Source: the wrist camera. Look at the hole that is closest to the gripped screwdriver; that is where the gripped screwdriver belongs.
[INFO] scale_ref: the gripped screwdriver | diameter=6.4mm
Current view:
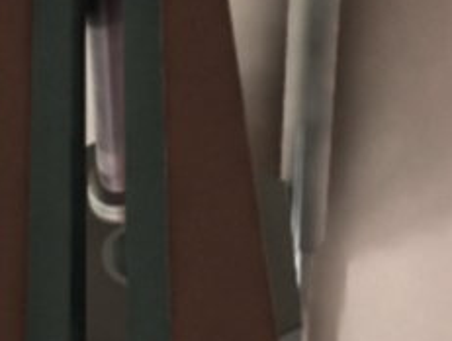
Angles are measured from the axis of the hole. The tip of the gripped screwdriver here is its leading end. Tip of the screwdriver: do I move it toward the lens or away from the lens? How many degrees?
Toward the lens, 9°

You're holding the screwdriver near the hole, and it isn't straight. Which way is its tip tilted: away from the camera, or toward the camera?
away

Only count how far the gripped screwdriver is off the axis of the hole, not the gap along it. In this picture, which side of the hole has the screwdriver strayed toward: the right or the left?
It has strayed toward the left.
